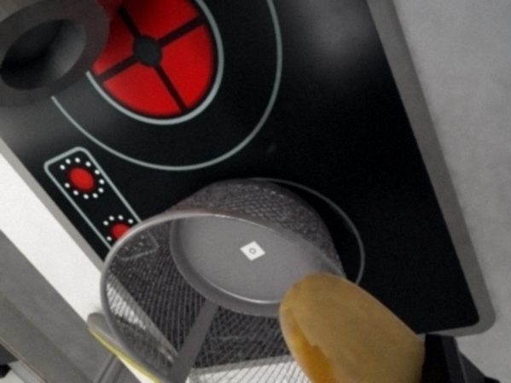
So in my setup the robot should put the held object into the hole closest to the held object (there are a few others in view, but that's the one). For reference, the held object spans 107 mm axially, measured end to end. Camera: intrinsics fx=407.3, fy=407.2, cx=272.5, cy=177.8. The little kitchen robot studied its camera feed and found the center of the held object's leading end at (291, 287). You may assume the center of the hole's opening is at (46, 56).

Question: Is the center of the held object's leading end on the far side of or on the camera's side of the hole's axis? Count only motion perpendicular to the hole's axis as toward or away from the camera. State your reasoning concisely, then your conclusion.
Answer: Leading end at (291, 287), hole at (46, 56)
Gap along the axis ≈ 105.7 mm
Pushed straight in, it lands at (84, 52)
Its miss has a component of 19.5 px away from the camera
Scale that way ≈ 1.83 px/mm
Offset = 19.5 / 1.83 = 10.7 mm
Final answer: far side
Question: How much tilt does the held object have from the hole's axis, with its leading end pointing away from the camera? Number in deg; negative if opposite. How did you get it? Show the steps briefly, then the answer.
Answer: If it were straight, the held object would be seen about 100° from end-on
It's seen about 102° from end-on
Its back end leans 102 - 100 = 2° away from the camera, so its leading end points towards the camera
Final answer: -2
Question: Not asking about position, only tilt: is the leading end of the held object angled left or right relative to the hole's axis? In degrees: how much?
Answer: left, 5°
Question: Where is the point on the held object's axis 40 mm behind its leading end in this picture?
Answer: (379, 370)
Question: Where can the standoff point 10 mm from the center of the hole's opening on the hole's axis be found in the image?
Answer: (67, 79)
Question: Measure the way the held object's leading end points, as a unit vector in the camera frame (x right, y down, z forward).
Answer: [-0.72, -0.69, 0.00]
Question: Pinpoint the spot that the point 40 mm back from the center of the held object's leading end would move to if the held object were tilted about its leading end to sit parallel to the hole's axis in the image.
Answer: (373, 379)
